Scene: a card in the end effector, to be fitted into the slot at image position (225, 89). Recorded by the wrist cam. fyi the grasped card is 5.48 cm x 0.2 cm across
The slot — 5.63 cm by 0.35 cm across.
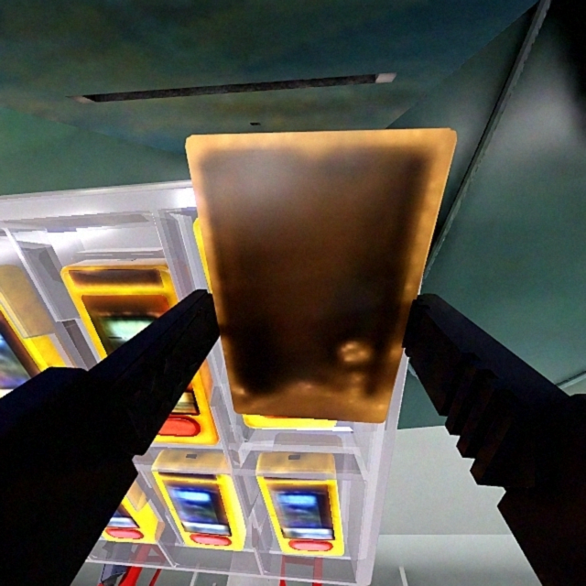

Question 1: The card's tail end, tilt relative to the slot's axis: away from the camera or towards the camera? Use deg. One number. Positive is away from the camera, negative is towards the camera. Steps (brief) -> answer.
If it were straight, the card would be seen about 79° from end-on
It's seen about 81° from end-on
Its tail end leans 81 - 79 = 2° away from the camera, so its leading end points towards the camera
=> 2

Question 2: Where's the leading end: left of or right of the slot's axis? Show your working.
Leading end at (315, 132), slot at (225, 89)
Gap along the axis ≈ 7.4 mm
Pushed straight in, it lands at (315, 86)
Its miss has a component of 90.5 px right
Scale that way ≈ 5.27 px/mm
Offset = 90.5 / 5.27 = 17.2 mm
=> right

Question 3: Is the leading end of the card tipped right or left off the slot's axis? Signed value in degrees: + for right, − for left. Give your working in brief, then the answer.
Leading end at (315, 132)
50 mm back along its center line: (309, 334)
If it were straight, that would be at (313, 337)
The difference has a component of 2.9 px left
At about 3.37 px/mm, that's 2.9 / 3.37 = 0.9 mm
Its tail end leans asin(0.9 / 50) = 1° that way, so its leading end points right
=> 1

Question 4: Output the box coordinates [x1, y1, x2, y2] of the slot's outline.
[80, 74, 379, 102]

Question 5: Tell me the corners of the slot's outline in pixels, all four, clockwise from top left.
(80, 95), (379, 74), (374, 82), (96, 102)

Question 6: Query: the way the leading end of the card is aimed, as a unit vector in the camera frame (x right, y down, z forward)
[-0.01, -0.90, -0.44]
